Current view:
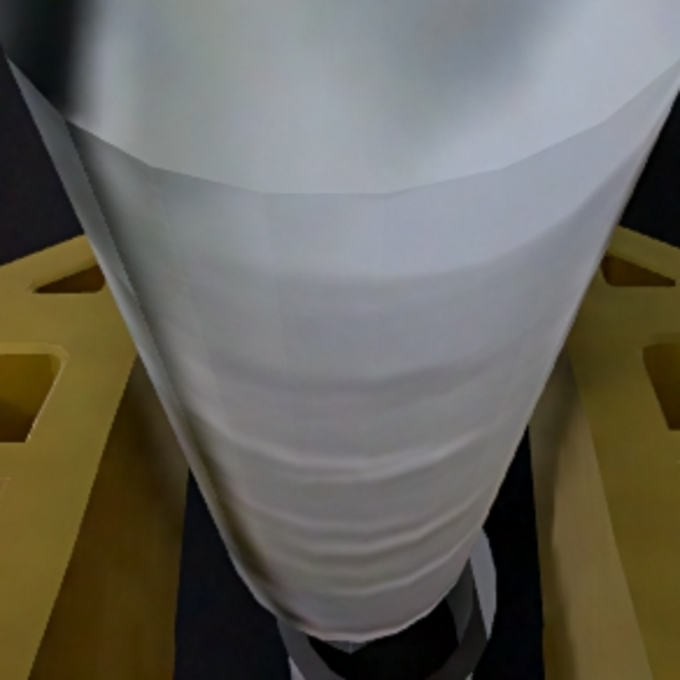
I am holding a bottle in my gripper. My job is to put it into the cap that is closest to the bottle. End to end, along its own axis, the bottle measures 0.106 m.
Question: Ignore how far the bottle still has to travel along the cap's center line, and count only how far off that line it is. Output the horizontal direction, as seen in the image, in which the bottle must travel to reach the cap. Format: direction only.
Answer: right
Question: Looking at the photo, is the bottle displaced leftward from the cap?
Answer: Yes
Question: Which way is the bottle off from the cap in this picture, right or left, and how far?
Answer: Left, 4.0 mm
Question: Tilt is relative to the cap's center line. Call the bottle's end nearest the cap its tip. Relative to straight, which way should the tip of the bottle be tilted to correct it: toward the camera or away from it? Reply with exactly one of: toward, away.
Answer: toward
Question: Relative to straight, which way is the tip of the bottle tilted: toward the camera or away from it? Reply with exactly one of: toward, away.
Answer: away
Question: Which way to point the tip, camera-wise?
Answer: Toward the camera.
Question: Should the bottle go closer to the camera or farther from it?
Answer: Closer
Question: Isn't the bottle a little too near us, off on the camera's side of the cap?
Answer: No
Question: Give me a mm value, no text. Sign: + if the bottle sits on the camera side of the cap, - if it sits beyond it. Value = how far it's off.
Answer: -1.6
